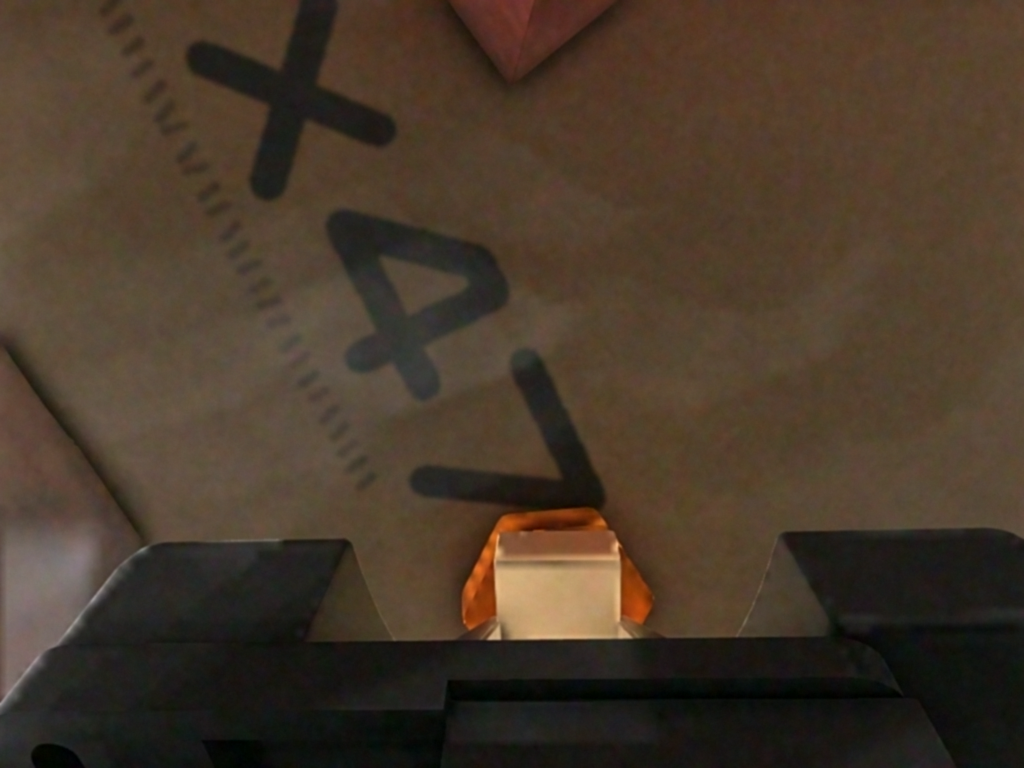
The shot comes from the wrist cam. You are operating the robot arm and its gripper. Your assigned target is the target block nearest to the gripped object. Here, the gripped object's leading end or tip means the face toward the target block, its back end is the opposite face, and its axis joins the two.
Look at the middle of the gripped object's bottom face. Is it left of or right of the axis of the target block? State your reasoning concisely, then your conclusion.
Leading end at (558, 632), target block at (560, 610)
Gap along the axis ≈ 11.2 mm
Pushed straight on, it lands at (551, 610)
Its miss has a component of 8.0 px left
Scale that way ≈ 3.62 px/mm
Offset = 8.0 / 3.62 = 2.2 mm
=> left
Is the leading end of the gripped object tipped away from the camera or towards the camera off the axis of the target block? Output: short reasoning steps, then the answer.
Leading end at (558, 632)
10 mm back along its center line: (559, 657)
If it were straight, that would be at (565, 653)
The difference has a component of 1.8 px away from the camera
At about 3.77 px/mm, that's 1.8 / 3.77 = 0.5 mm
Its back end leans asin(0.5 / 10) = 3° that way, so its leading end points towards the camera
=> towards
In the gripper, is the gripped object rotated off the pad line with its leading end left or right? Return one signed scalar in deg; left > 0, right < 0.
0
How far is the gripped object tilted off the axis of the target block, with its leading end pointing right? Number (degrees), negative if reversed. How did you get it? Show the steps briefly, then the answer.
Leading end at (558, 632)
10 mm back along its center line: (559, 657)
If it were straight, that would be at (565, 653)
The difference has a component of 7.0 px left
At about 4.11 px/mm, that's 7.0 / 4.11 = 1.7 mm
Its back end leans asin(1.7 / 10) = 10° that way, so its leading end points right
=> +10
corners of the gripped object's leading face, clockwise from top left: (498, 529), (615, 528), (614, 727), (507, 726)
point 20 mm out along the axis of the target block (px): (574, 650)
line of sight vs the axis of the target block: 29 deg
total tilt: 10 deg
